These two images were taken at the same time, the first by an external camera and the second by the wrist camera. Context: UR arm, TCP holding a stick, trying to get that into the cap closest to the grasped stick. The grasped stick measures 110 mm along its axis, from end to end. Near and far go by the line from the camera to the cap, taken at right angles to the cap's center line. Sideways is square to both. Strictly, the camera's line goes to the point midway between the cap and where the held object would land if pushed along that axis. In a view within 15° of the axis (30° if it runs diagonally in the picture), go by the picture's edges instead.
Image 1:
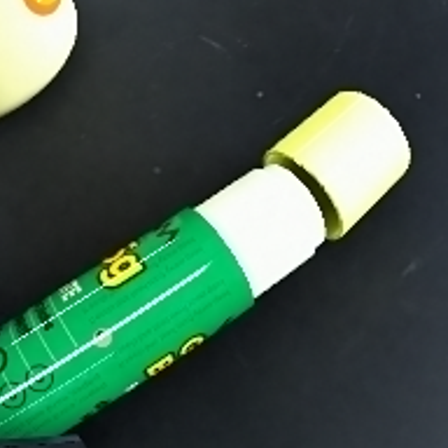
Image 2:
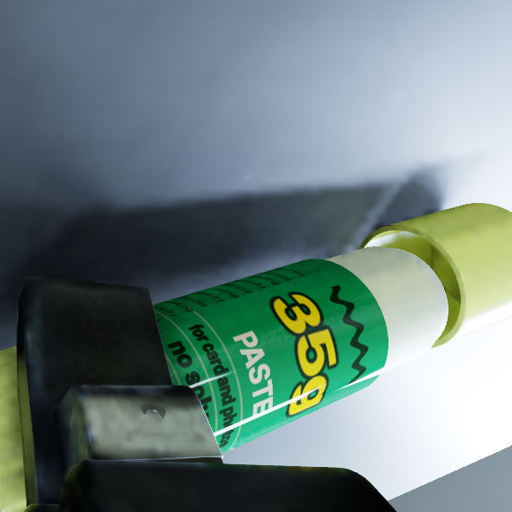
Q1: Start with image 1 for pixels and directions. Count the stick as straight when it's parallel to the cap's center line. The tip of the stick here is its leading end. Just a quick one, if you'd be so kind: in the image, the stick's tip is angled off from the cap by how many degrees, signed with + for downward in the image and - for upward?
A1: +6°

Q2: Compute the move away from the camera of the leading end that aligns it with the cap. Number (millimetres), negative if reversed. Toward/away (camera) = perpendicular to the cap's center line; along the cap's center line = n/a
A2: 1.9

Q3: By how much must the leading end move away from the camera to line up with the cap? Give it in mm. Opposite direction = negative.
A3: 1.9
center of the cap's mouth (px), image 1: [301, 196]
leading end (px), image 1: [294, 204]
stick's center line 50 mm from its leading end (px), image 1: [135, 313]
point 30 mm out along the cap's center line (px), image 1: [219, 269]
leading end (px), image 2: [396, 298]
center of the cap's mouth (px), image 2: [404, 287]
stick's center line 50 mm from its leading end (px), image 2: [242, 356]
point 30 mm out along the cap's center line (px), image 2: [309, 319]
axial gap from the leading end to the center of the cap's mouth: 3.7 mm
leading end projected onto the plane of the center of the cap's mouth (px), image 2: [407, 294]
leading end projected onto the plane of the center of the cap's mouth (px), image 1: [304, 195]

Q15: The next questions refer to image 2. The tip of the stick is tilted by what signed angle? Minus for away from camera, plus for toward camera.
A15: -6°
